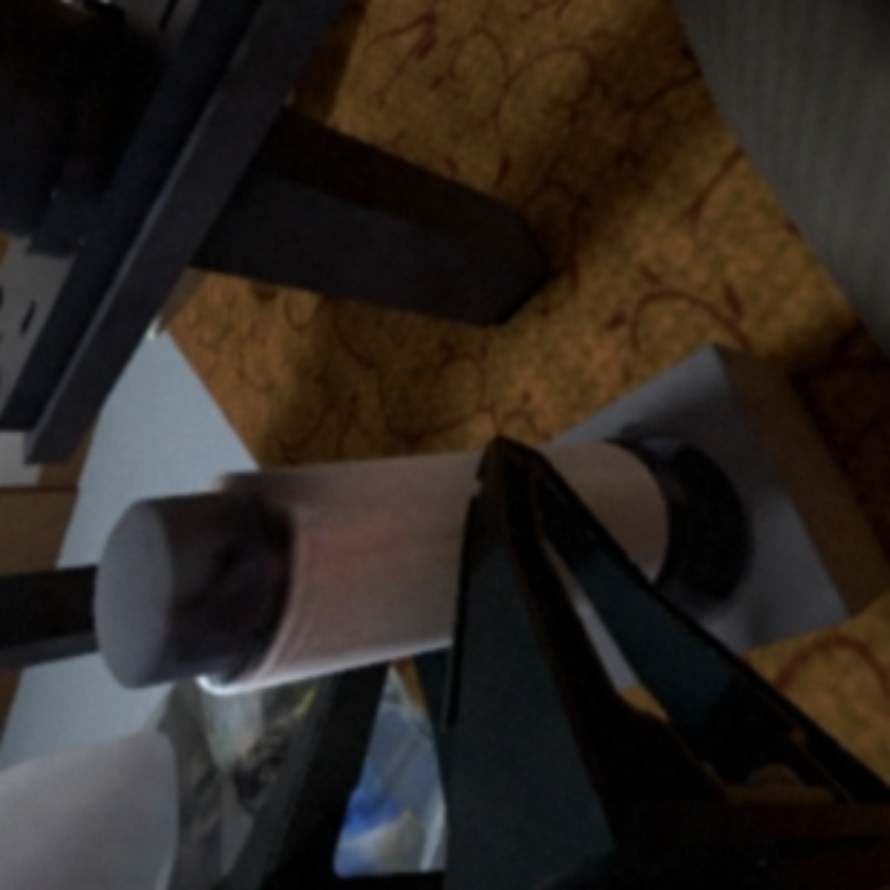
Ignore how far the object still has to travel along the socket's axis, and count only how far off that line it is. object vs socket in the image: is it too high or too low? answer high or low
high
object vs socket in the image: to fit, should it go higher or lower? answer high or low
low
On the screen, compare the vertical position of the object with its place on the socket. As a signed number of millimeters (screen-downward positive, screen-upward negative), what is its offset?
-4.4 mm
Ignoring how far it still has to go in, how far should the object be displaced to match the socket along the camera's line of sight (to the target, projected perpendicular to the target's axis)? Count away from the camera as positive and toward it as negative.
-13.7 mm
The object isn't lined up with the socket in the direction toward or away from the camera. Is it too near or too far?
Too far
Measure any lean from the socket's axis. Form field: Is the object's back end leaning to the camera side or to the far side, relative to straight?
The back end leans 4.7° to the camera side.
